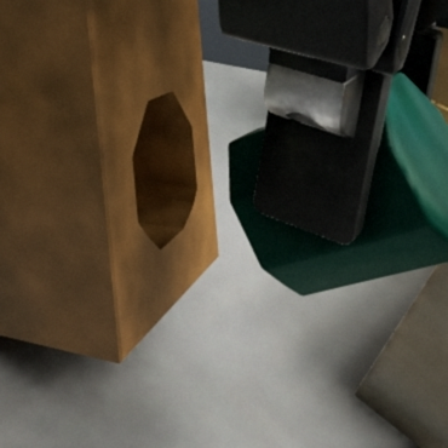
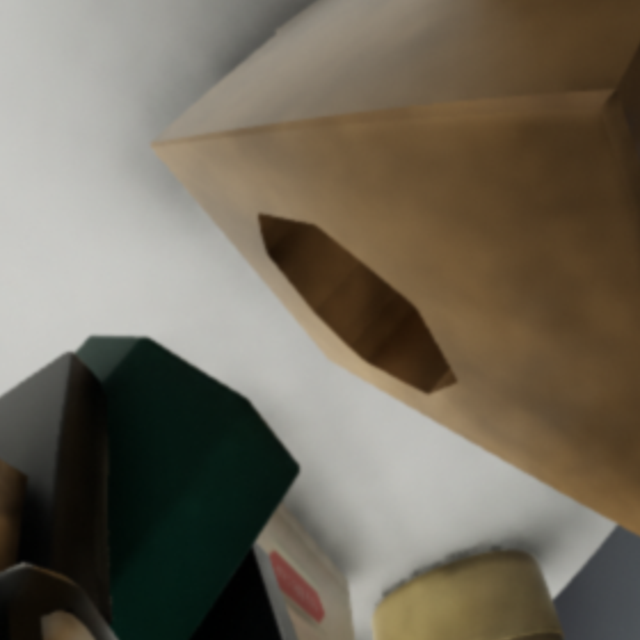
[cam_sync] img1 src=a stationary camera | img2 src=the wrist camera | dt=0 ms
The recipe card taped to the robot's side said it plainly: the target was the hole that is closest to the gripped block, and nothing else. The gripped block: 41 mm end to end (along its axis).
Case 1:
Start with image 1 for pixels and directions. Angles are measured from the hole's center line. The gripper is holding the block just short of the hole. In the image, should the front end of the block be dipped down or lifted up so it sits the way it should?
up
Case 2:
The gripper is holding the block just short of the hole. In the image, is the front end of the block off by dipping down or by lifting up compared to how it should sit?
down
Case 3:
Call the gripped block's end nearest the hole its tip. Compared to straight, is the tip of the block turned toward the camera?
No
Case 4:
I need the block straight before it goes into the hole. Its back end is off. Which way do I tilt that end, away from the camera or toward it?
Away from the camera.
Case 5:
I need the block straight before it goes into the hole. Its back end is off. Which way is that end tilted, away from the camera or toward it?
Toward the camera.
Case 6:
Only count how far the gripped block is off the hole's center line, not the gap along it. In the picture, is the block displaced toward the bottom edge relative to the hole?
Yes
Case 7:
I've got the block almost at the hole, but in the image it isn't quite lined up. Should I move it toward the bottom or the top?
top
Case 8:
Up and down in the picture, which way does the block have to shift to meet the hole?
Up
